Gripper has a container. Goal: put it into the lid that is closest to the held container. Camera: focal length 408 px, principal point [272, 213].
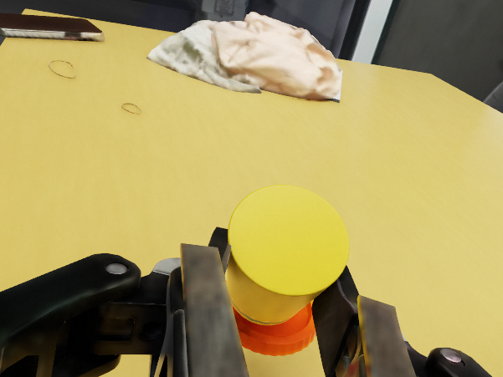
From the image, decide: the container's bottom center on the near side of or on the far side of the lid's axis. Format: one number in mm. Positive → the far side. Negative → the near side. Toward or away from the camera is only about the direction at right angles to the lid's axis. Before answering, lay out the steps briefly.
Bottom at [266, 286], lid at [271, 301]
Gap along the axis ≈ 13.9 mm
Pushed straight in, it lands at [259, 308]
Its miss has a component of 9.7 px to the near side
Scale that way ≈ 1.58 px/mm
Offset = 9.7 / 1.58 = 6.1 mm
Answer: -6.1
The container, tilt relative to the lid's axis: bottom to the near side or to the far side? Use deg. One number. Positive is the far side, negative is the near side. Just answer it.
+25
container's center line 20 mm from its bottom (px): [274, 268]
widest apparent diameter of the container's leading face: 79 px
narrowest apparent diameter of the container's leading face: 74 px
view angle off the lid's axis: 45°
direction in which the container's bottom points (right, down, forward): [-0.18, 0.50, 0.85]
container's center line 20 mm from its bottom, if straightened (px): [276, 251]
